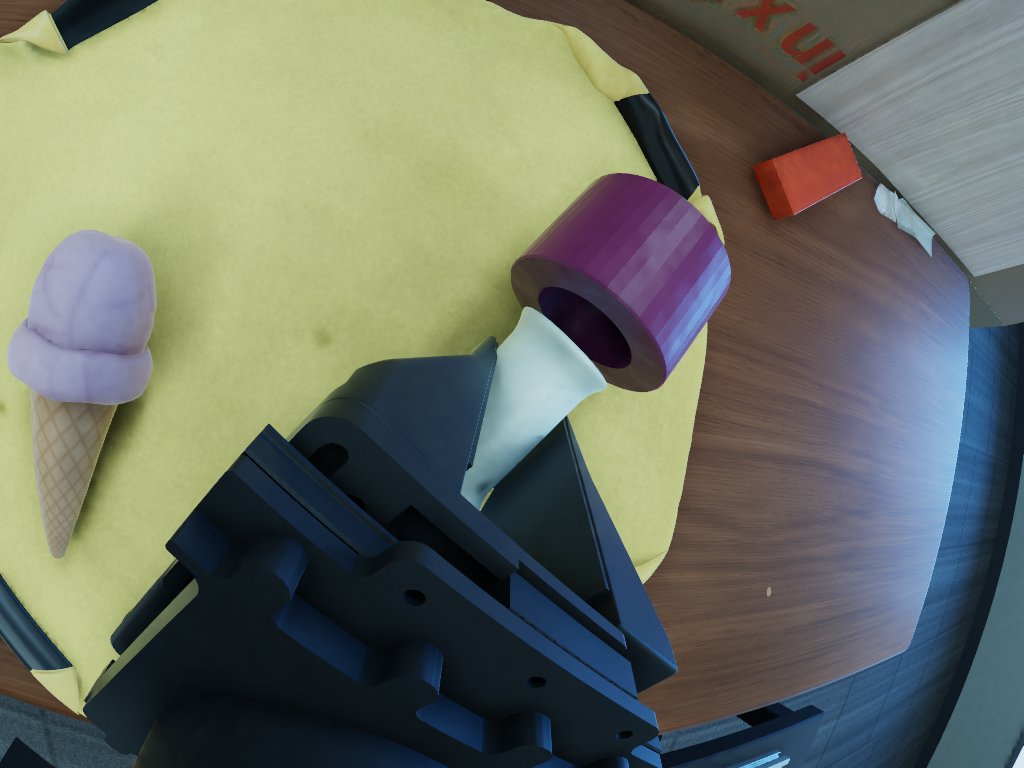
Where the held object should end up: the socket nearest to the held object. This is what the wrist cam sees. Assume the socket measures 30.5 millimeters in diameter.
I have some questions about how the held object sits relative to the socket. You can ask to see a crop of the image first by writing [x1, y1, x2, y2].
[430, 220, 710, 500]
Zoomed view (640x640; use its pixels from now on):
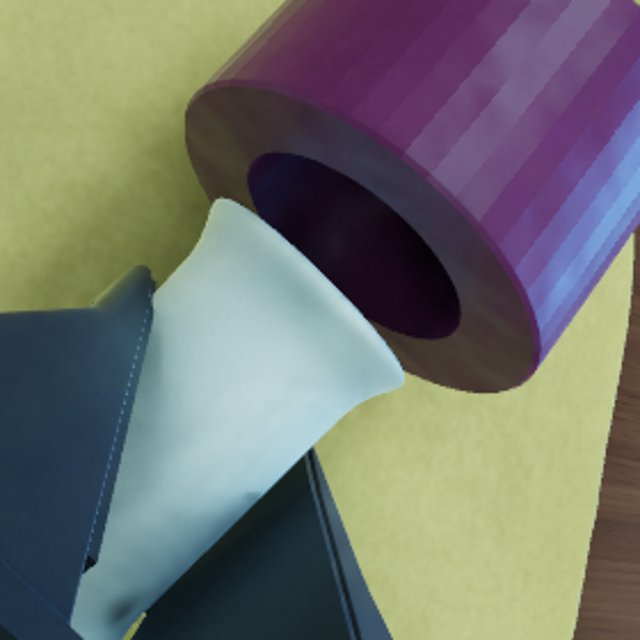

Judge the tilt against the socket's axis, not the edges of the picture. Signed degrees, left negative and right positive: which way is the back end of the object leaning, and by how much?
-5°

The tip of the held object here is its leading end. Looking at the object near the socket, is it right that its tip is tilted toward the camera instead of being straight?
Yes

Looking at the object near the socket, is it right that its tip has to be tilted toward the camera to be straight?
No
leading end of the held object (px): (314, 287)
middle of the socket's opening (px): (351, 249)
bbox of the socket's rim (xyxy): [247, 152, 460, 339]
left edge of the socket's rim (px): (249, 165)
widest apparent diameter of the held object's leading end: 262 px
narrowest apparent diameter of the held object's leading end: 31 px
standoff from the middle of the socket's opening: 6 mm
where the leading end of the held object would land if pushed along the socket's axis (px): (347, 247)
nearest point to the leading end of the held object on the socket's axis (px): (318, 289)
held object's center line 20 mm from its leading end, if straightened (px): (204, 418)
